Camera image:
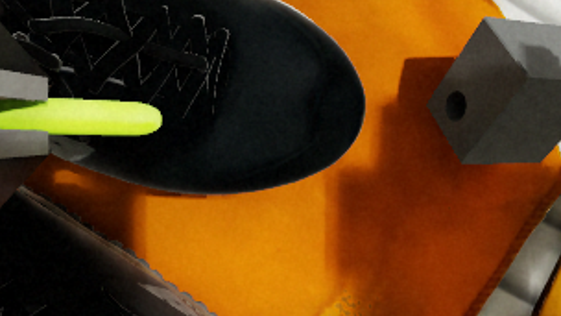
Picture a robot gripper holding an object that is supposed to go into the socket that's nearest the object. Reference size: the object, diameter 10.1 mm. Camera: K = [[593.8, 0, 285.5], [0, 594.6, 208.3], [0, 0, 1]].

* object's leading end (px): (157, 119)
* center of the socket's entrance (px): (455, 106)
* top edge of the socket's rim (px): (456, 90)
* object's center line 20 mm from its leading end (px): (94, 117)
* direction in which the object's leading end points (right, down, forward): [0.77, -0.06, 0.64]
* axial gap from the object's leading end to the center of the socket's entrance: 124.3 mm
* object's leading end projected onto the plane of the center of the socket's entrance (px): (466, 125)
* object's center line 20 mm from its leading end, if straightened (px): (90, 118)
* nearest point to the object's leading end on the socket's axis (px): (151, 94)

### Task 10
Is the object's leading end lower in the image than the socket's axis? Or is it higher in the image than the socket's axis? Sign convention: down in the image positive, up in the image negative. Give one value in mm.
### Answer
7.7

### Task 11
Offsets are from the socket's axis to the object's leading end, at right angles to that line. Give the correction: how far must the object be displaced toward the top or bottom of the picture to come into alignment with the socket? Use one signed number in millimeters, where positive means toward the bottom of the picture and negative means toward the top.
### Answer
-7.7 mm

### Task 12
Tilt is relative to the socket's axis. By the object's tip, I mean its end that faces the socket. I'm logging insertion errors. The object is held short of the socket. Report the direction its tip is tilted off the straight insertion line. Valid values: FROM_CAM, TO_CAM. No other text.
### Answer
FROM_CAM

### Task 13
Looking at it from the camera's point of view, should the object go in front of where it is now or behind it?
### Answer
behind

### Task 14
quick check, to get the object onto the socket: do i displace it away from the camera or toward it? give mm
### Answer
away from the camera, 7.3 mm
